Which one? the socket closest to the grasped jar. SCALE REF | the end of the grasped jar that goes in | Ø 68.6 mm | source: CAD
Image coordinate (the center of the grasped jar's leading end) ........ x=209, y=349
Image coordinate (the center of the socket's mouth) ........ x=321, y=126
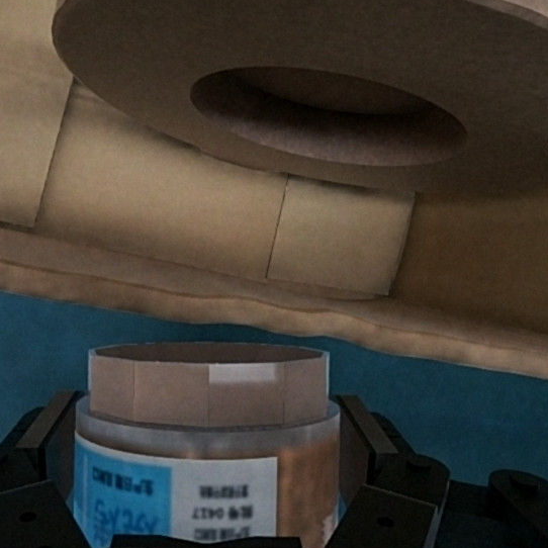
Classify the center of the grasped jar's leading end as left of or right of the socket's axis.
Left

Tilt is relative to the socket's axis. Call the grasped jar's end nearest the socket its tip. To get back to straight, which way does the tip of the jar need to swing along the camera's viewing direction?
Toward the camera

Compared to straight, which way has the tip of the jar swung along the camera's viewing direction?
Away from the camera

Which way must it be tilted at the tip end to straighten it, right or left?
right

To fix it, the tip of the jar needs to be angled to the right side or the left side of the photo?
It needs to be angled to the right side.

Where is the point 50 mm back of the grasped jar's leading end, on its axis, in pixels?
x=205, y=536

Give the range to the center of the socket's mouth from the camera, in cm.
14.5 cm

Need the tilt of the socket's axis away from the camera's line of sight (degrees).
74 degrees

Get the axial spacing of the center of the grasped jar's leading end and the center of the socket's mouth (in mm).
63.1 mm

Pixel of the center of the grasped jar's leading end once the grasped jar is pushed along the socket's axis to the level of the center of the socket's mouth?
x=262, y=112
